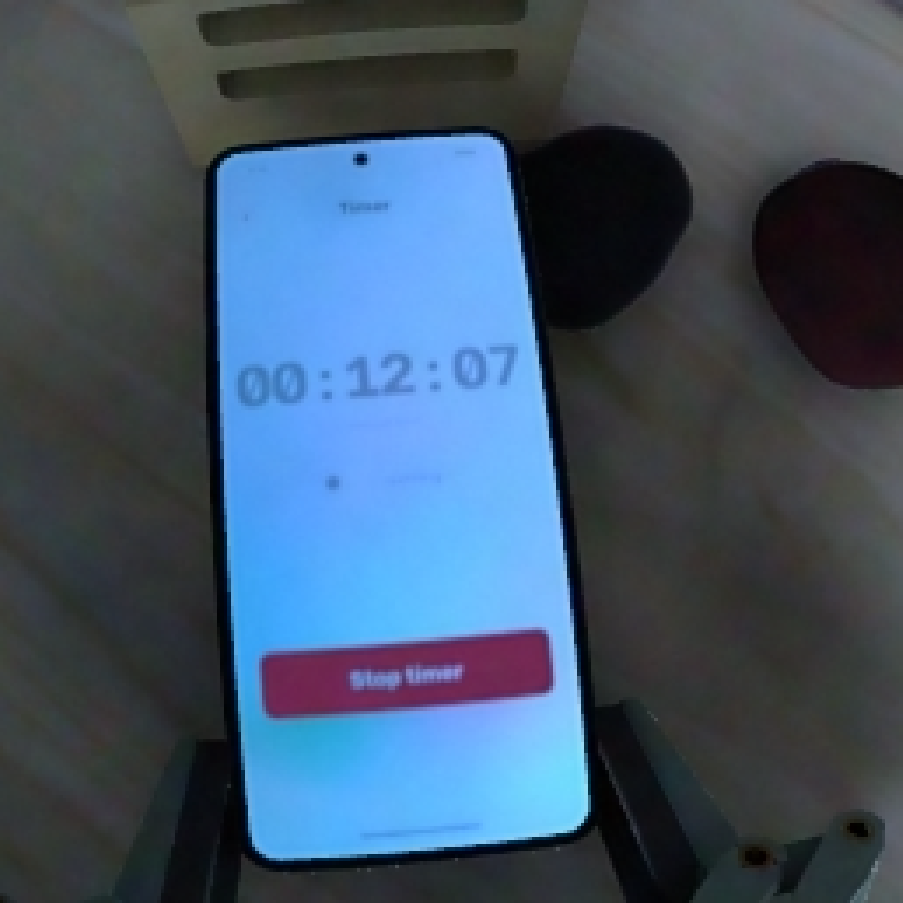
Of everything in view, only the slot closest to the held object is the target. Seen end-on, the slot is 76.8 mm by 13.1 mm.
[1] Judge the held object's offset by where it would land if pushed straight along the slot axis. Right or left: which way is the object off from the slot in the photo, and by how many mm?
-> Left, 4 mm
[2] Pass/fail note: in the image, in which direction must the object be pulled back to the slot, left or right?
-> Right
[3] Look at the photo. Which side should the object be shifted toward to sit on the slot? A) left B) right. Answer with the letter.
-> B
